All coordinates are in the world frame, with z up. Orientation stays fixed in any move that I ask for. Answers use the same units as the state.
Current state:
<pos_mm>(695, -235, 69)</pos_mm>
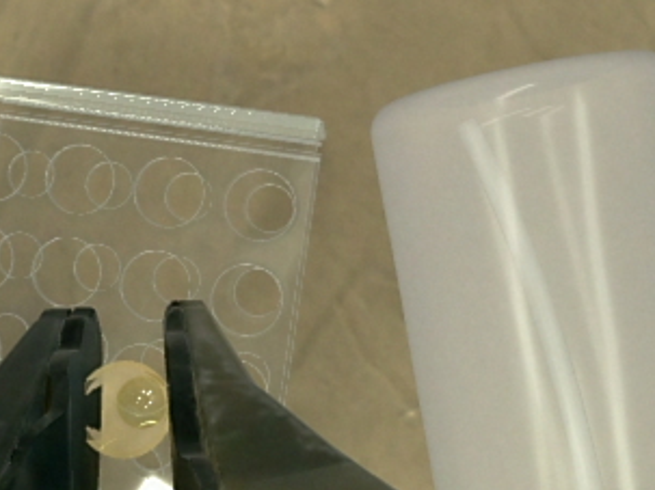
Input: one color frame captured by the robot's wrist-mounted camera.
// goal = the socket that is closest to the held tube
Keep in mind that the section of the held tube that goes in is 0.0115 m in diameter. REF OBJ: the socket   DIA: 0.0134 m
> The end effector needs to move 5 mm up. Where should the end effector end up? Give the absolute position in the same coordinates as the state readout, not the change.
(695, -235, 74)
